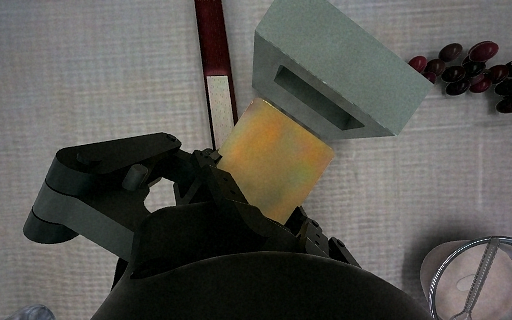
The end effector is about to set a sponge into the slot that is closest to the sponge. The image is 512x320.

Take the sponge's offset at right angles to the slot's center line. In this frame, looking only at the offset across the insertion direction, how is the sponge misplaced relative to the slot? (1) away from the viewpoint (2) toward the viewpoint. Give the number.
2
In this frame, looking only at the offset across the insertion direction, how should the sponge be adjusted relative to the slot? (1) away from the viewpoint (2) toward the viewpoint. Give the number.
1
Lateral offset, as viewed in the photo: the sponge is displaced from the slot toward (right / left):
Left
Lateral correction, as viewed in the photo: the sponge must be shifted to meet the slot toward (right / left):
Right
